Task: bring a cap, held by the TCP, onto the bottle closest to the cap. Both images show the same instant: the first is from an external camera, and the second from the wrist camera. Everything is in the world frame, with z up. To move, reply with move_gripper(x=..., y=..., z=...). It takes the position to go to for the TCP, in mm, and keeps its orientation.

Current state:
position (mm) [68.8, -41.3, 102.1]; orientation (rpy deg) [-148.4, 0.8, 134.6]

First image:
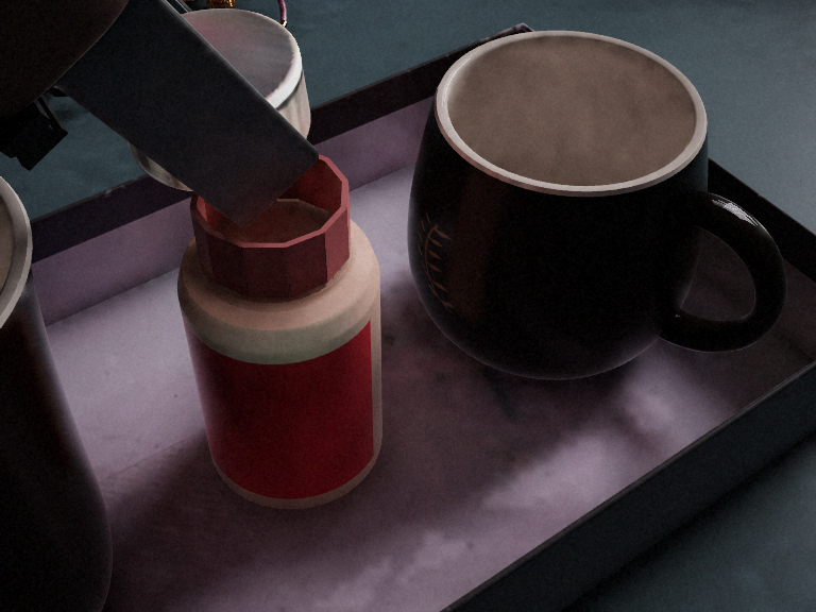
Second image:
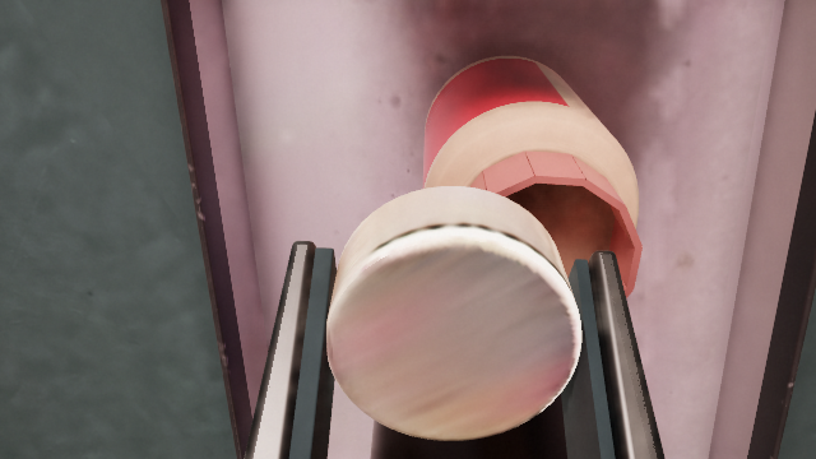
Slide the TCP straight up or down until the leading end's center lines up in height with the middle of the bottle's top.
move_gripper(x=68.8, y=-41.3, z=96.1)

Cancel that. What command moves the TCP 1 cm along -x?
move_gripper(x=58.8, y=-41.3, z=102.1)
